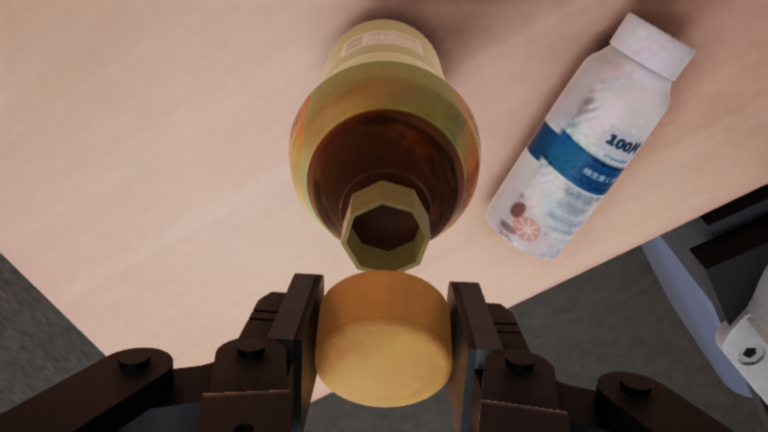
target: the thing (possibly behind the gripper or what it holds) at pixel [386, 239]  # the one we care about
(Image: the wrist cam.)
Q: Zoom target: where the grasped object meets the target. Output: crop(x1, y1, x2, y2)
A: crop(280, 130, 540, 390)
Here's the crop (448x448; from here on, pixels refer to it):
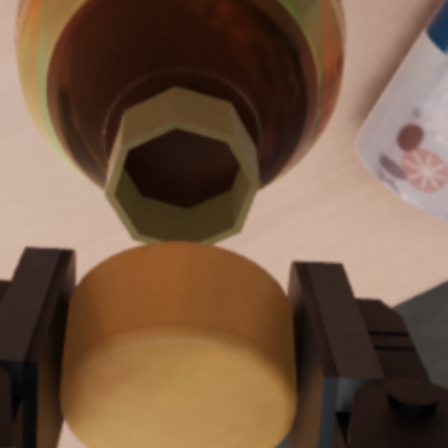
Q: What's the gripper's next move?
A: Swing the grasped object's rear end 13° closer to the camera, pivoting on its leading end. Then slide it straight on.
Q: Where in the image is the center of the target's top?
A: (182, 189)
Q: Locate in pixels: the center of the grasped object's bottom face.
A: (180, 316)
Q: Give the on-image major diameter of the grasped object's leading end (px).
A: 225
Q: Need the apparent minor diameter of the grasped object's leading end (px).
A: 150
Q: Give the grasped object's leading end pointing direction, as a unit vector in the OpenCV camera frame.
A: [0.02, -0.64, 0.76]
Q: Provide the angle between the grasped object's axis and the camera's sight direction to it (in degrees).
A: 49
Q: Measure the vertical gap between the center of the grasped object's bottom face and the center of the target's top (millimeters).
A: 35.3
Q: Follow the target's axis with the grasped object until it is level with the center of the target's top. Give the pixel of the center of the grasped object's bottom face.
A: (180, 189)
